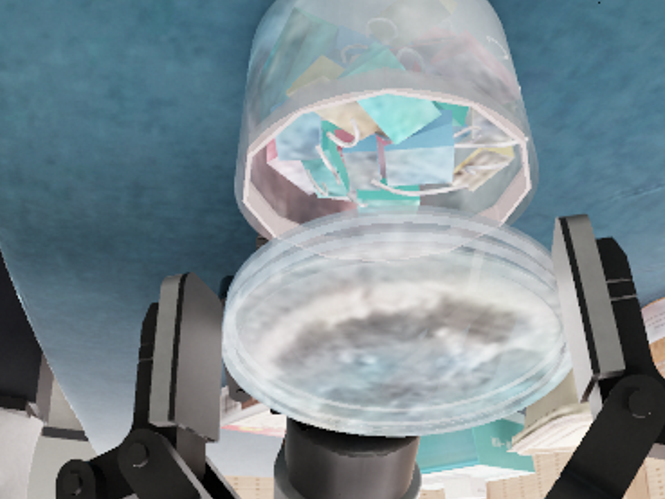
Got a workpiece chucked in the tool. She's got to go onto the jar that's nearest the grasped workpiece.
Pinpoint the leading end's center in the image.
[400, 329]

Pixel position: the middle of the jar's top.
[387, 193]

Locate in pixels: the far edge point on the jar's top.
[392, 261]

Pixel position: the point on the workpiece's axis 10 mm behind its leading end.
[401, 359]

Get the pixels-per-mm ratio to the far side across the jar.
1.8

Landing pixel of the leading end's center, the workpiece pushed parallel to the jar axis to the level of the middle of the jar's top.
[391, 200]

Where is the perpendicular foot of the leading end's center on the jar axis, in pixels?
[396, 324]

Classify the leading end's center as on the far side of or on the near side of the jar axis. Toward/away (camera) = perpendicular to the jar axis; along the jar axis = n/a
Far side

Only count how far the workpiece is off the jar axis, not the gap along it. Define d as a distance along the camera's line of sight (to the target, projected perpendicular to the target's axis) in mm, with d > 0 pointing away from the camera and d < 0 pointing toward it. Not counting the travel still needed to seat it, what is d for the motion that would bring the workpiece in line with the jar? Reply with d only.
-4.2

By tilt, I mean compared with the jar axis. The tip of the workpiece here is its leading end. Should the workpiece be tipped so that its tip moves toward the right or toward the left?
Its tip should move toward the left.

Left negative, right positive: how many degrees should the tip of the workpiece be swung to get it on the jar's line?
-2.3°

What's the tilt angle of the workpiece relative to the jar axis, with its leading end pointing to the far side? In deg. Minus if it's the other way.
11.7
